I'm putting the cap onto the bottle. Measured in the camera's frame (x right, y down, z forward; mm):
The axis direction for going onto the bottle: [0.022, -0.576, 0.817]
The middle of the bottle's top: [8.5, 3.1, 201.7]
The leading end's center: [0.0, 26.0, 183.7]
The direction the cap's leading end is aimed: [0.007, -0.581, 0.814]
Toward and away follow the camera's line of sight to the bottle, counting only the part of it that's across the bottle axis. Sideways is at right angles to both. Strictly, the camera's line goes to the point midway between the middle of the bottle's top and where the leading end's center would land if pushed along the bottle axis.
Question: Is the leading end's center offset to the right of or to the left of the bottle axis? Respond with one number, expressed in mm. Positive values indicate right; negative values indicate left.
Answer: -8

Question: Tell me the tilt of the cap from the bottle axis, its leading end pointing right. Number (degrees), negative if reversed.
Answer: -1

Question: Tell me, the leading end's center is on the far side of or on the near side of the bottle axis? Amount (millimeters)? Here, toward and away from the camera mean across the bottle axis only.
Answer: Far side, 8 mm

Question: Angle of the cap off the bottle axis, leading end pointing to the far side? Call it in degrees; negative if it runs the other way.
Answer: 0
